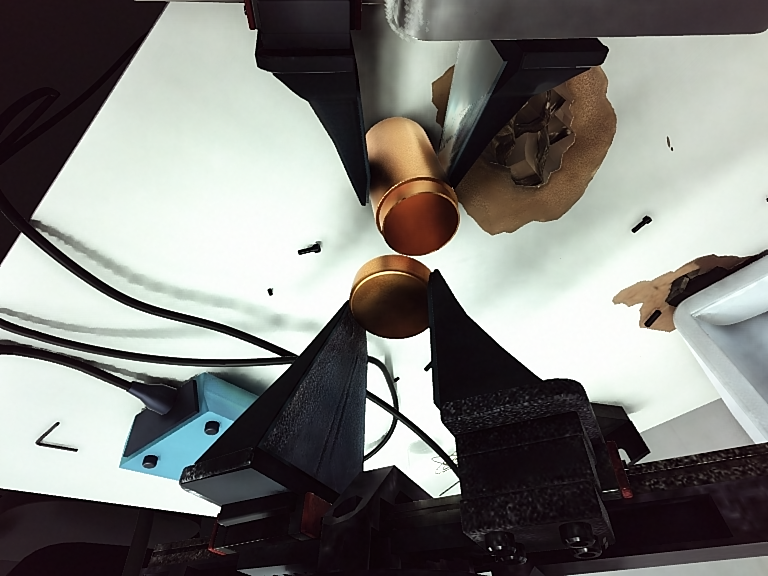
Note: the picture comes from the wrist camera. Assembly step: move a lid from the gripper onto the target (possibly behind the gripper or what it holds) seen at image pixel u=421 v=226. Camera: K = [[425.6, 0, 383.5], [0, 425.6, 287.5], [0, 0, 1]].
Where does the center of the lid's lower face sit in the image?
[395, 290]
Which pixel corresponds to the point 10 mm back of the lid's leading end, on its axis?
[393, 307]
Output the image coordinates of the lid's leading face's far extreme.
[404, 322]
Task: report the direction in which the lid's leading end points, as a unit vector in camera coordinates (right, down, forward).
[0.08, -0.60, 0.80]
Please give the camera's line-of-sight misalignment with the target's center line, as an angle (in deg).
39.2°
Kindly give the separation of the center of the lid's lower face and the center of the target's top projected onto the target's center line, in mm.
15.1 mm
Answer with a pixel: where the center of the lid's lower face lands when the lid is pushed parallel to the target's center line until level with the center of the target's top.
[388, 264]
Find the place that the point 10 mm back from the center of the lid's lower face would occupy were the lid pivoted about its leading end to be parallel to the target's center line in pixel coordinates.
[399, 309]
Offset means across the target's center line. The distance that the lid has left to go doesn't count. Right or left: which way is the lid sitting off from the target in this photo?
left
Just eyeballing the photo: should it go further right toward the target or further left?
It should go further right.
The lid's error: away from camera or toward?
Away from the camera.
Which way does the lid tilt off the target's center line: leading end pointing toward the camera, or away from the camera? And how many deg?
away, 11.7°
